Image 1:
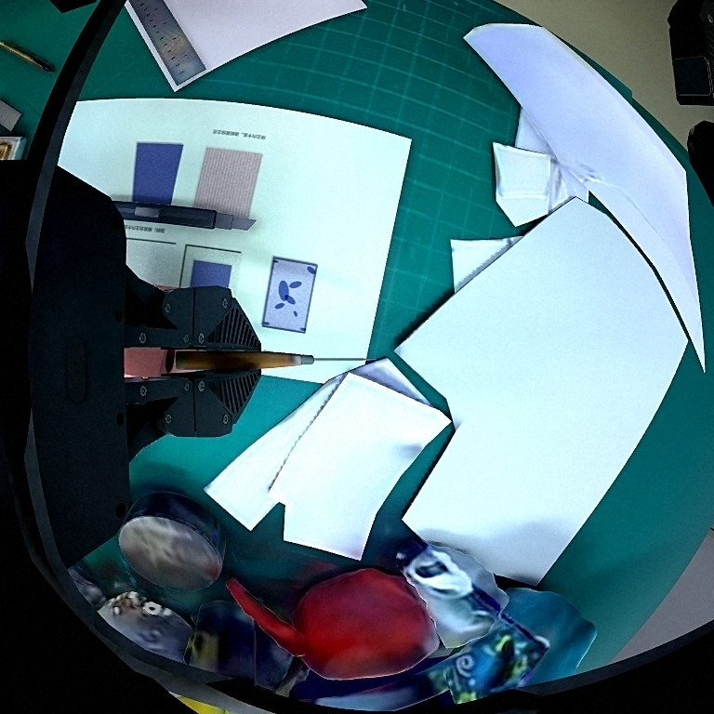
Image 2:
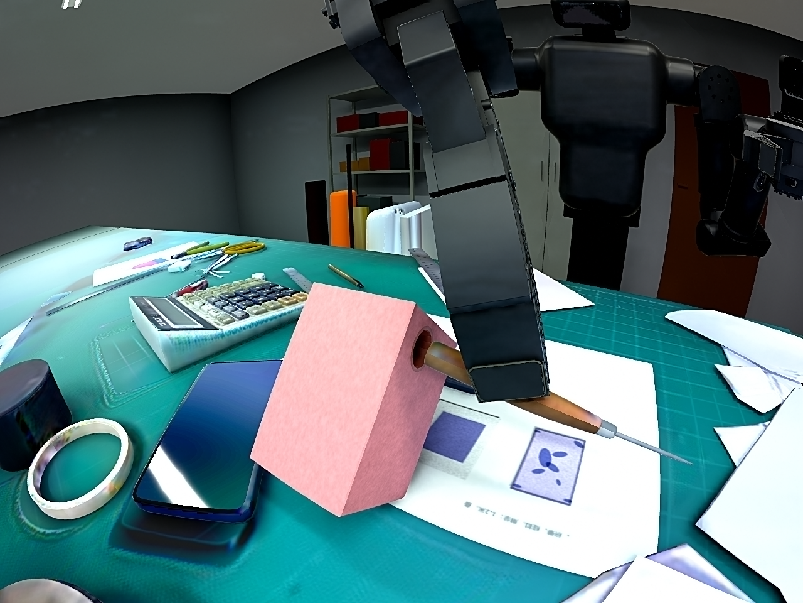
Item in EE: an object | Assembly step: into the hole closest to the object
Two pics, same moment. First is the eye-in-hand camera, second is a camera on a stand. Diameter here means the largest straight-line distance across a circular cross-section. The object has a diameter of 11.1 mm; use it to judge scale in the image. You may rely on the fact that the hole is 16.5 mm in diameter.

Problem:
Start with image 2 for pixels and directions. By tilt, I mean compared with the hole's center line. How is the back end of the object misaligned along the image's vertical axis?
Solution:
Tilted down
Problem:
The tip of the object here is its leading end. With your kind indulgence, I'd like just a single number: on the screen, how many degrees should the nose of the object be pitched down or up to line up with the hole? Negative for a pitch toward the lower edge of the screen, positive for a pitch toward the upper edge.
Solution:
-9.9°
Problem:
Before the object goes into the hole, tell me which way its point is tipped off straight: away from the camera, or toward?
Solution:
Toward
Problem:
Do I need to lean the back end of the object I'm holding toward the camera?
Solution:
Yes.
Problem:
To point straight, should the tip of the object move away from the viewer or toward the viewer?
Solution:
away
